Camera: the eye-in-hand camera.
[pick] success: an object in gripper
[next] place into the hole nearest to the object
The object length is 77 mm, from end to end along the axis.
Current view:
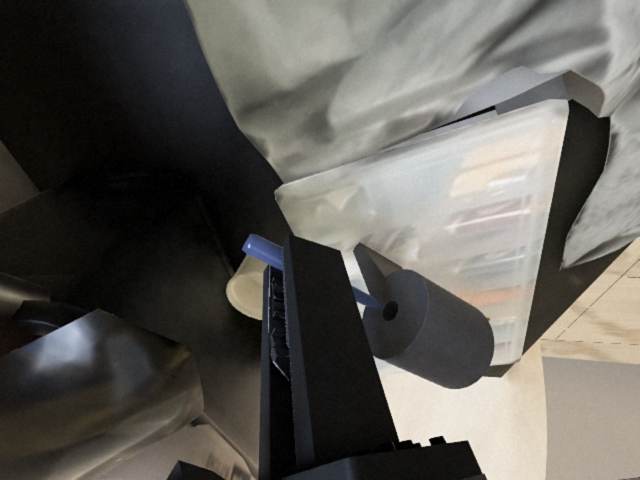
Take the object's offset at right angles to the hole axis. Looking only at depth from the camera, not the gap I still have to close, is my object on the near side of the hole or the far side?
It's on the far side.

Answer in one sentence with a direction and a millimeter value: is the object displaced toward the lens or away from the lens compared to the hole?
It is displaced 2 mm away from the lens.

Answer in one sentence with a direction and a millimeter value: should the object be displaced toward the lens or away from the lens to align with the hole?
It should be displaced 2 mm toward the lens.
